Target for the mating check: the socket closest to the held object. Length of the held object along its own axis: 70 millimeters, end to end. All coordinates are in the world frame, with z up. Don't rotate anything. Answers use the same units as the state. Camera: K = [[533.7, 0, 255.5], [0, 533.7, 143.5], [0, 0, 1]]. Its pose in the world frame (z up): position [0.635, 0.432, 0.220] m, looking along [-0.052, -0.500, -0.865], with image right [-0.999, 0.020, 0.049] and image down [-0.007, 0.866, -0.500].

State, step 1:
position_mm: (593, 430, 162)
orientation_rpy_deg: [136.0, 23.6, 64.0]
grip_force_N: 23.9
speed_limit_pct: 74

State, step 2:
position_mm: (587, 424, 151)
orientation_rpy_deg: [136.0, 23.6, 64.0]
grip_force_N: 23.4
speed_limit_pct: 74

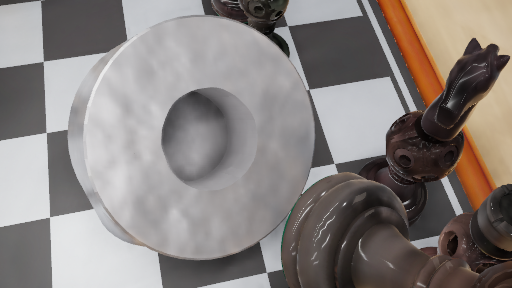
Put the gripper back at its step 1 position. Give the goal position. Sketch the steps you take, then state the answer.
Now at (587, 424, 151)
Move by (6, 6, 11)
x: 587 + 6 = 593
y: 424 + 6 = 430
z: 151 + 11 = 162
Answer: (593, 430, 162)
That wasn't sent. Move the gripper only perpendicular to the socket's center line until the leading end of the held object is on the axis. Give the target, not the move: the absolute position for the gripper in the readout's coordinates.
(592, 410, 163)
